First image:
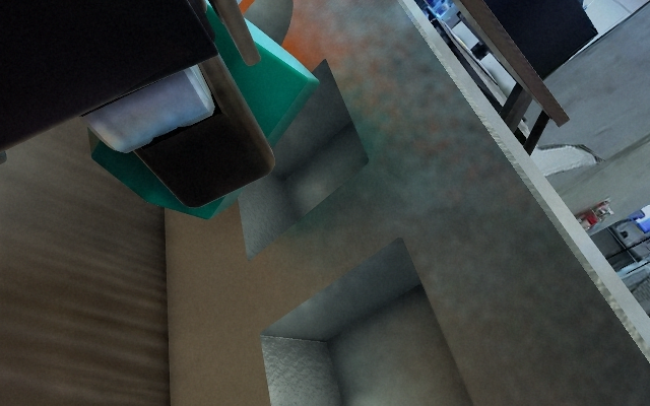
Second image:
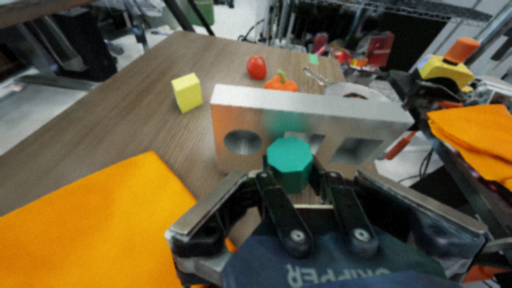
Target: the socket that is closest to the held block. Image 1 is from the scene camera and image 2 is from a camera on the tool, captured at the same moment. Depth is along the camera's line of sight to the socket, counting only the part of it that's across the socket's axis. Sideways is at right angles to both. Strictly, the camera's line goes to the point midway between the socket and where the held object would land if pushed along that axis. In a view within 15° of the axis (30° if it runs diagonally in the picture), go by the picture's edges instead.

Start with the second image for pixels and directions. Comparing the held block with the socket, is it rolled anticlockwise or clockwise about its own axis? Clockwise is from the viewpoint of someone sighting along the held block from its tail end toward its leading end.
Anticlockwise
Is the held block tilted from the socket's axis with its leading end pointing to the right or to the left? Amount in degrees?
Left, 1.5 degrees
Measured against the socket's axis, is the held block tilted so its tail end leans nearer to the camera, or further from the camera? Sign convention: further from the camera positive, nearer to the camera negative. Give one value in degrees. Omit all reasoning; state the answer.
-0.2
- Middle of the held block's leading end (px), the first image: (264, 133)
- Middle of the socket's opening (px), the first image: (287, 158)
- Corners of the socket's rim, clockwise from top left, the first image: (325, 57), (369, 161), (247, 262), (230, 156)
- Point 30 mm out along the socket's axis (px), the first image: (179, 105)
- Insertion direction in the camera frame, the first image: [0.68, 0.29, 0.67]
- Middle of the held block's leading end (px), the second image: (287, 150)
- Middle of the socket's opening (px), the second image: (299, 147)
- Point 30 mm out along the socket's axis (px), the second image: (303, 174)
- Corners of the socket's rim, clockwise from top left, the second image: (285, 131), (326, 135), (310, 161), (276, 158)
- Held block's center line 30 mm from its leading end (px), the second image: (291, 177)
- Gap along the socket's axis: 2.3 mm
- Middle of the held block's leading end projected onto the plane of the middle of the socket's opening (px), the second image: (287, 149)
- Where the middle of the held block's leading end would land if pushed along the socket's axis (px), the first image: (270, 136)
